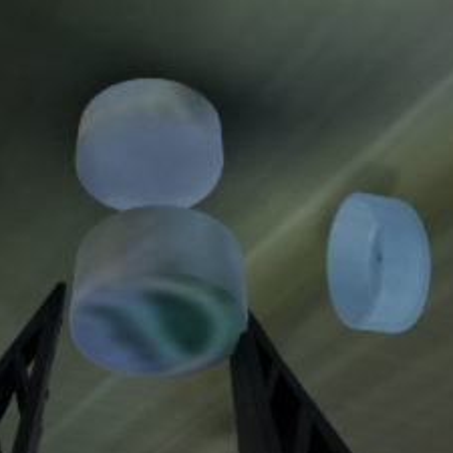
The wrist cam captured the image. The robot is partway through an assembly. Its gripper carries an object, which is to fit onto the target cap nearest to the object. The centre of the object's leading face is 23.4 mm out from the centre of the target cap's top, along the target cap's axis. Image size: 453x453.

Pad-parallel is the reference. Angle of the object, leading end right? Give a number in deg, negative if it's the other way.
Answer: 1
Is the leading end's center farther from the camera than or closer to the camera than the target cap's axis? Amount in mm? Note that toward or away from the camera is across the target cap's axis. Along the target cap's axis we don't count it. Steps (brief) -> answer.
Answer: Leading end at [160, 261], target cap at [149, 170]
Gap along the axis ≈ 23.4 mm
Pushed straight on, it lands at [161, 170]
Its miss has a component of 0.5 px farther from the camera
Scale that way ≈ 2.97 px/mm
Offset = 0.5 / 2.97 = 0.2 mm
Answer: farther, 0.2 mm
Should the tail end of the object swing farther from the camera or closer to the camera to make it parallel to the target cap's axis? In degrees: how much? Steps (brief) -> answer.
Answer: If it were straight, the object would be seen about 56° from end-on
It's seen about 52° from end-on
Its tail end leans 56 - 52 = 4° closer to the camera, so its leading end points farther from the camera
Answer: farther, 4 degrees
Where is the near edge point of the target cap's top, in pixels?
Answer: [150, 116]
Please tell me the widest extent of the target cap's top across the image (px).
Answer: 147 px
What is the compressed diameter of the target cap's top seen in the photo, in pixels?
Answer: 100 px
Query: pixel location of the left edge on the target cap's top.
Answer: [74, 168]
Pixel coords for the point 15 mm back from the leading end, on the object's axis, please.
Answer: [158, 332]
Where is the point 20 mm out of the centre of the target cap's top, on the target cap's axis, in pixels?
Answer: [146, 245]
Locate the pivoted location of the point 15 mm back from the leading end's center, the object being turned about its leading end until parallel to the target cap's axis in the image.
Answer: [158, 335]
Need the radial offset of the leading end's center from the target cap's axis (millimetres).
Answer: 2.9 mm
